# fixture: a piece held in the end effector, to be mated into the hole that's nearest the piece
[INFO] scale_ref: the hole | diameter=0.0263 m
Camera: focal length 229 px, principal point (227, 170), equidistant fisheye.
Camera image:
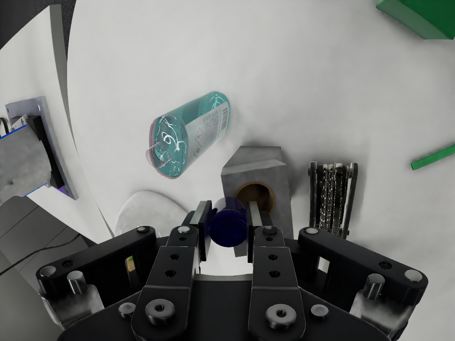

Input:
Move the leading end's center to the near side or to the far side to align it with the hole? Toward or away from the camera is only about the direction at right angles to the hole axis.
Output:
Near side
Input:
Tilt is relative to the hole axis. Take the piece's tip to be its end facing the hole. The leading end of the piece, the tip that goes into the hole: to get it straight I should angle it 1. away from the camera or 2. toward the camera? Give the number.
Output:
1
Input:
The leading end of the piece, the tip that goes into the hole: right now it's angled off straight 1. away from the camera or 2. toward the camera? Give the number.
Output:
2
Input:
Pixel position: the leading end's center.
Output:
(228, 212)
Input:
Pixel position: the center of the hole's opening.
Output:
(254, 202)
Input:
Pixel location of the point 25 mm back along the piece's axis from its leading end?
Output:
(228, 228)
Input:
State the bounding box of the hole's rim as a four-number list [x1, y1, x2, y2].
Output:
[235, 183, 273, 220]
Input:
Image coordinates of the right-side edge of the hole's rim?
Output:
(273, 199)
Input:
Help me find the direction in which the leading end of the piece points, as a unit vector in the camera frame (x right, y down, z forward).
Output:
[0.01, -0.18, 0.98]
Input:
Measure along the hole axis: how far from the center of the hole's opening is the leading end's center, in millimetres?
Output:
8.1 mm
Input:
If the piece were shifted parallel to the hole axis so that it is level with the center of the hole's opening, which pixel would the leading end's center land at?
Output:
(228, 208)
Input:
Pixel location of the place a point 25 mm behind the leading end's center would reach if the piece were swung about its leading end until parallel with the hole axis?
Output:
(228, 226)
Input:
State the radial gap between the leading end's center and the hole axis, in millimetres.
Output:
18.4 mm
